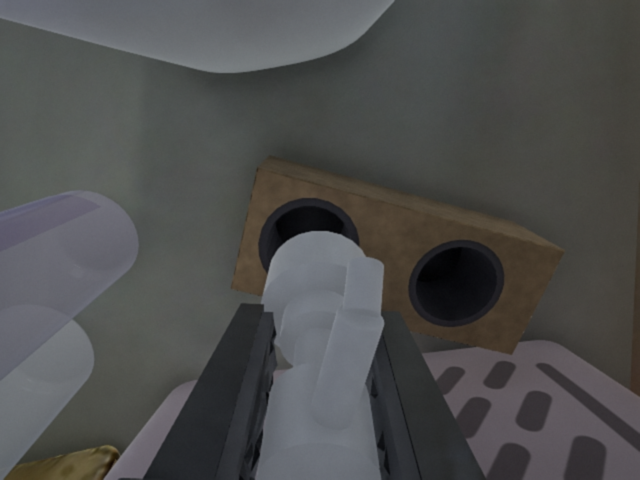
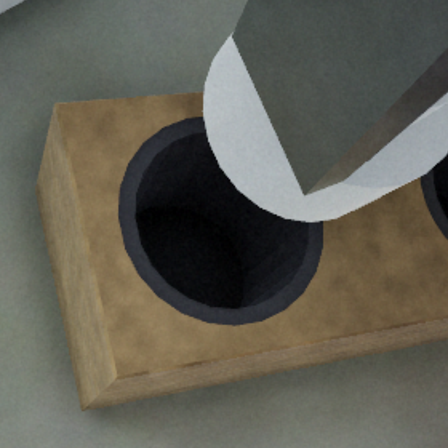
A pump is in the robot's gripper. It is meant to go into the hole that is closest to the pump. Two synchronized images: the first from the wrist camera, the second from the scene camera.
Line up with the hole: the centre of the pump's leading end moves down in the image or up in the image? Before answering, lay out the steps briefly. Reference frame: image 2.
Leading end at x=301, y=119, hole at x=224, y=218
Gap along the axis ≈ 26.1 mm
Pushed straight in, it lands at x=234, y=199
Its miss has a component of 20.6 px up in the image
Scale that way ≈ 6.45 px/mm
Offset = 20.6 / 6.45 = 3.2 mm
Answer: down
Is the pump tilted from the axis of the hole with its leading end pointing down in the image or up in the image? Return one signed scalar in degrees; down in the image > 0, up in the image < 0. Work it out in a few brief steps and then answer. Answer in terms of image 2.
Leading end at x=301, y=119
10 mm back along its center line: x=339, y=84
If it were straight, that would be at x=336, y=77
The difference has a component of 6.4 px down in the image
At about 8.59 px/mm, that's 6.4 / 8.59 = 0.7 mm
Its rear end leans asin(0.7 / 10) = 4° that way, so its leading end points up in the image
Answer: -4
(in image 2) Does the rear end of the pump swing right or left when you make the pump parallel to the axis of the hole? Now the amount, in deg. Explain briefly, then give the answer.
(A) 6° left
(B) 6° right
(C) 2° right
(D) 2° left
Leading end at x=301, y=119
10 mm back along its center line: x=339, y=84
If it were straight, that would be at x=336, y=77
The difference has a component of 2.9 px right
At about 8.62 px/mm, that's 2.9 / 8.62 = 0.3 mm
Its rear end leans asin(0.3 / 10) = 2° that way, so its leading end points left
Answer: D
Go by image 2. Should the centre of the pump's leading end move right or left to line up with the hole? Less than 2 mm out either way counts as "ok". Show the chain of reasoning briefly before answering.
Leading end at x=301, y=119, hole at x=224, y=218
Gap along the axis ≈ 26.1 mm
Pushed straight in, it lands at x=234, y=199
Its miss has a component of 10.0 px right
Scale that way ≈ 6.51 px/mm
Offset = 10.0 / 6.51 = 1.5 mm
Answer: ok
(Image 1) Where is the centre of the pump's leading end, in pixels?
x=319, y=276
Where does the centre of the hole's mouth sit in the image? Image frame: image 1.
x=309, y=248
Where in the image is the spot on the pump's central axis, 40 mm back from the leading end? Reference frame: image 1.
x=322, y=407
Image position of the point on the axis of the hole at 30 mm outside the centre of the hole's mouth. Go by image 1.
x=307, y=291
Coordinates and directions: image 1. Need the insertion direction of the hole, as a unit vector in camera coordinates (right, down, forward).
[-0.02, -0.32, 0.95]
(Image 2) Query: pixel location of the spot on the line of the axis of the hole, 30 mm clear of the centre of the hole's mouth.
x=302, y=128
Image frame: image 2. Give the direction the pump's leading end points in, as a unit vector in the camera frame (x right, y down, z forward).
[-0.31, 0.09, 0.95]
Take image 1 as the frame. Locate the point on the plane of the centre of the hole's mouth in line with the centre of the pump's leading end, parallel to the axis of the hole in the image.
x=318, y=241
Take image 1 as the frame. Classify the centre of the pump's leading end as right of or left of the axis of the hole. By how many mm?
right, 2.9 mm
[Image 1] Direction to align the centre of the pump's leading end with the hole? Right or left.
left
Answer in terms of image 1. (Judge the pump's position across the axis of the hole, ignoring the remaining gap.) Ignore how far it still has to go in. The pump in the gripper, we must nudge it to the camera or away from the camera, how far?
Away from the camera, 2.1 mm.
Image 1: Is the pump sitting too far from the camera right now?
No
